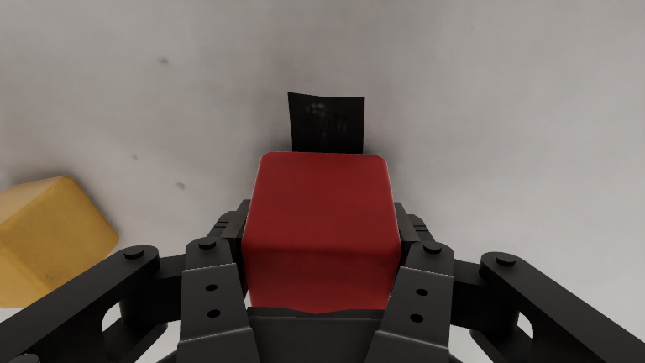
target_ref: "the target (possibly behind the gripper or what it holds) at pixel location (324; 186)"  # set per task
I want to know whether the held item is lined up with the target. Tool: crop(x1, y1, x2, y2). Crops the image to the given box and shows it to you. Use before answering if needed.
crop(170, 63, 470, 363)
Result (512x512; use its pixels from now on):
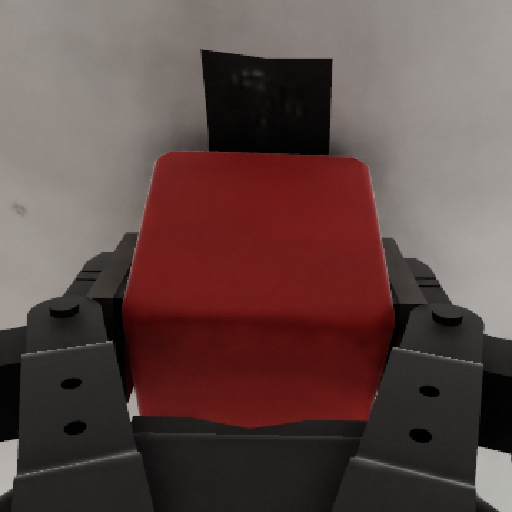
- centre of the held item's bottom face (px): [259, 225]
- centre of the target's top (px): [264, 211]
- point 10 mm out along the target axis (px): [256, 235]
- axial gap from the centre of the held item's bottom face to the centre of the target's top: 6.7 mm
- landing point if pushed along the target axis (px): [265, 209]

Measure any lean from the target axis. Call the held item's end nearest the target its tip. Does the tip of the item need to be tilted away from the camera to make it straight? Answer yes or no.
yes

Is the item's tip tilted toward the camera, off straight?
Yes.

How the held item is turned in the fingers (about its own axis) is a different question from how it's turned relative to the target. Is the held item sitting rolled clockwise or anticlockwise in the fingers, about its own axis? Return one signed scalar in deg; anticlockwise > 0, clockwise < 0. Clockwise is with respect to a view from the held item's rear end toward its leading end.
-1

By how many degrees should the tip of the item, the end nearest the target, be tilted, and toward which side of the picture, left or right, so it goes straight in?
12° to the right

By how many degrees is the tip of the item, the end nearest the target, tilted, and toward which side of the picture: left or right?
12° to the left

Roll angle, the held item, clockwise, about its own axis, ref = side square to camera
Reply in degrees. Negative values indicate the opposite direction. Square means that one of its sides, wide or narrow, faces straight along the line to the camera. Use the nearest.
1

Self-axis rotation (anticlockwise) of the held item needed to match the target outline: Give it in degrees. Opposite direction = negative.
1

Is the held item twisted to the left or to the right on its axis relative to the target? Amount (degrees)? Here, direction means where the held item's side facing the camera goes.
right, 1°
